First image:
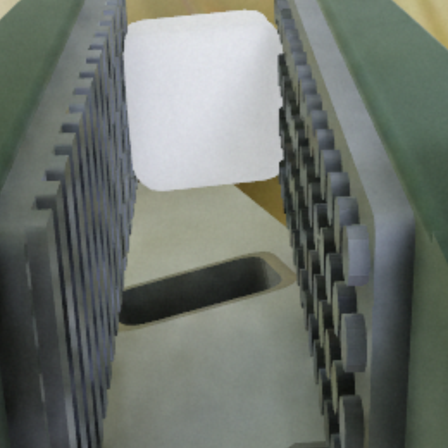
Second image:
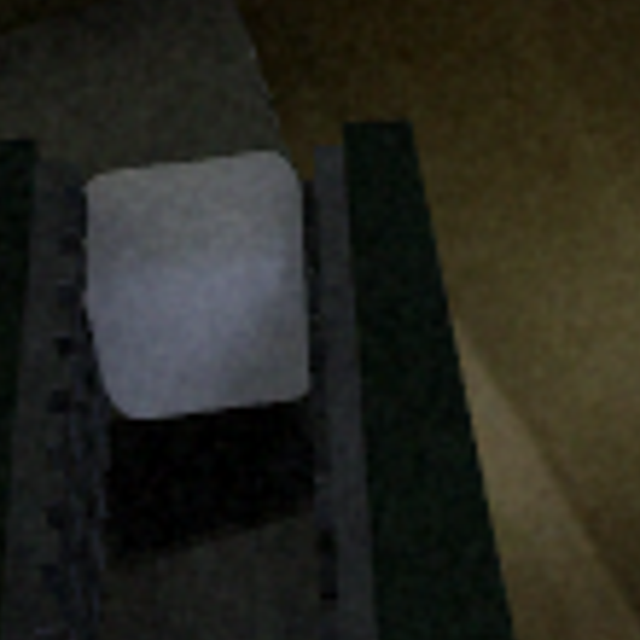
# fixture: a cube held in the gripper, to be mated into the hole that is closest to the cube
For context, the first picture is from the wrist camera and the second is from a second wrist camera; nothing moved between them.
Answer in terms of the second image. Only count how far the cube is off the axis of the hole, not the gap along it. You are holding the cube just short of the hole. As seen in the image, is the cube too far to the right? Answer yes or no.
Yes

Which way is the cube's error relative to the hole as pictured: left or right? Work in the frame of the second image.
Right

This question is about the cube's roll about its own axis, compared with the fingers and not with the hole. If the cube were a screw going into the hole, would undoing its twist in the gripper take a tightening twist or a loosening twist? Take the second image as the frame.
It would take a tightening twist of 6 degrees.

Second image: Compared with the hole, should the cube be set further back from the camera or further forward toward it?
Further back

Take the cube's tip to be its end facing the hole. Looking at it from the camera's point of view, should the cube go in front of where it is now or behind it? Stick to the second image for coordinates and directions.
behind

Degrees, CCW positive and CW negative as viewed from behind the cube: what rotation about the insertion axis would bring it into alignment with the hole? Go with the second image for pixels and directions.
5°

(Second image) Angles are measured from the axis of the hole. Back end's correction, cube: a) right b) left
b

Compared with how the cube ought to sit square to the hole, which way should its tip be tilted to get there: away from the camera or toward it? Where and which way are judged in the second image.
Toward it

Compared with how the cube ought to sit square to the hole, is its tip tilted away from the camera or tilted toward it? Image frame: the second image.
Away from the camera

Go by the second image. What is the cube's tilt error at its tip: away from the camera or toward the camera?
The tip is off by 8° away from the camera.
